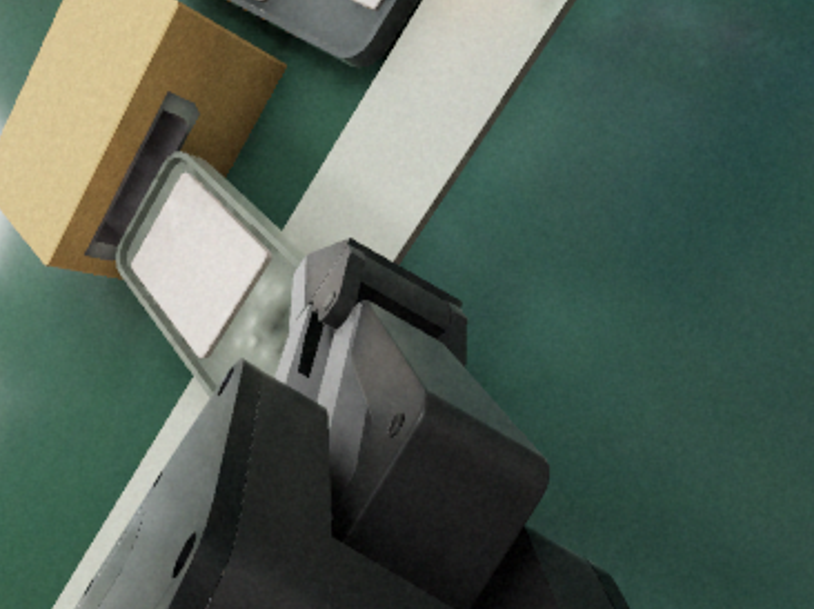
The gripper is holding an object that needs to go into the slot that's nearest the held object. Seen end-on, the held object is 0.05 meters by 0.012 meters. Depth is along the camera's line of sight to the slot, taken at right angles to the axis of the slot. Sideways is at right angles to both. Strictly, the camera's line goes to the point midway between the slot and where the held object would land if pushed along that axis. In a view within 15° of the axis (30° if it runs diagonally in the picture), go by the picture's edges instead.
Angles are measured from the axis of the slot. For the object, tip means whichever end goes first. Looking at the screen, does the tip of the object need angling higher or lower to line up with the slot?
Lower
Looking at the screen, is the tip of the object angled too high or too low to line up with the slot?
Too high
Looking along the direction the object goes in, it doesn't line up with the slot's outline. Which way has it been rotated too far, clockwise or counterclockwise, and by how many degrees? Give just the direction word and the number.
counterclockwise 2
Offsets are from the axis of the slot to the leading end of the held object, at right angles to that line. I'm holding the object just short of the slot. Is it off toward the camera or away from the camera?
It's off away from the camera.
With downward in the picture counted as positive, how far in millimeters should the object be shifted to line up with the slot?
-4.3 mm
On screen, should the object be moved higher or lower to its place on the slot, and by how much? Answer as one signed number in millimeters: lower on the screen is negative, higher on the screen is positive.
+4.3 mm
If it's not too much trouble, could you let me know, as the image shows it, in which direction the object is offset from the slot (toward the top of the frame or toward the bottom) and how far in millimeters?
Toward the bottom of the frame, 4.3 mm
